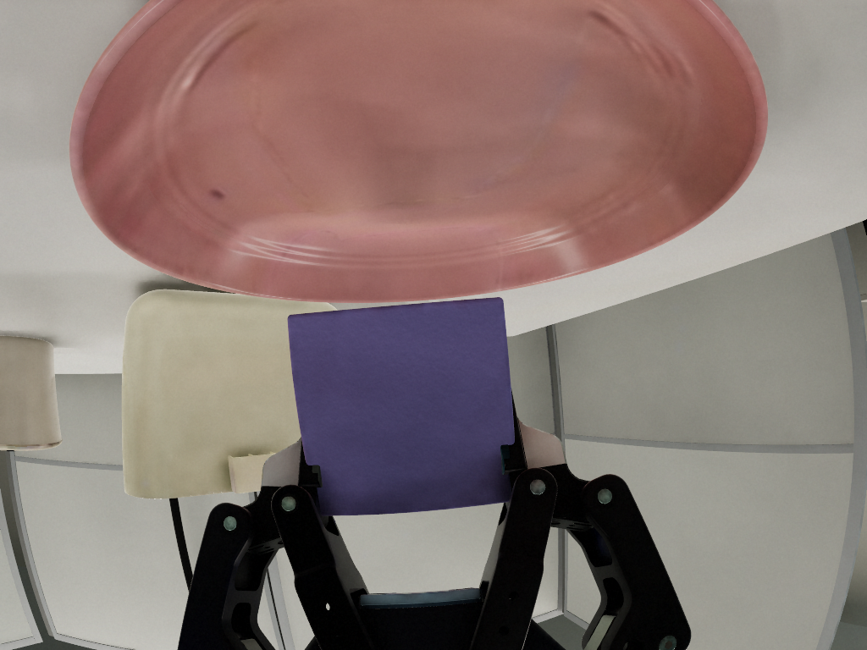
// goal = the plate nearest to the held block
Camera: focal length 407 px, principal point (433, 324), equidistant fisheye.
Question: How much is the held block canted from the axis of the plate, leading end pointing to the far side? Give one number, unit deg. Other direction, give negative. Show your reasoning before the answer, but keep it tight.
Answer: If it were straight, the held block would be seen about 79° from end-on
It's seen about 88° from end-on
Its rear end leans 88 - 79 = 9° to the far side, so its leading end points to the near side
Answer: -9
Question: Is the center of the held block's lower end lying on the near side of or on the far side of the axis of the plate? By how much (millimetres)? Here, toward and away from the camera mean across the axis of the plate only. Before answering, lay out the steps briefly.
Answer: Leading end at (399, 308), plate at (426, 233)
Gap along the axis ≈ 19.6 mm
Pushed straight in, it lands at (395, 254)
Its miss has a component of 18.6 px to the far side
Scale that way ≈ 1.03 px/mm
Offset = 18.6 / 1.03 = 18.1 mm
Answer: 18.1 mm to the far side
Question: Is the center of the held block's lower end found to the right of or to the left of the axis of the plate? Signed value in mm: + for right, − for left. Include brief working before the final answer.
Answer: Leading end at (399, 308), plate at (426, 233)
Gap along the axis ≈ 19.6 mm
Pushed straight in, it lands at (395, 254)
Its miss has a component of 32.5 px left
Scale that way ≈ 3.03 px/mm
Offset = 32.5 / 3.03 = 10.7 mm
Answer: -10.7
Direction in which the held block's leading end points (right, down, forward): [-0.08, -1.00, -0.01]
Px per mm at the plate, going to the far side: 1.2
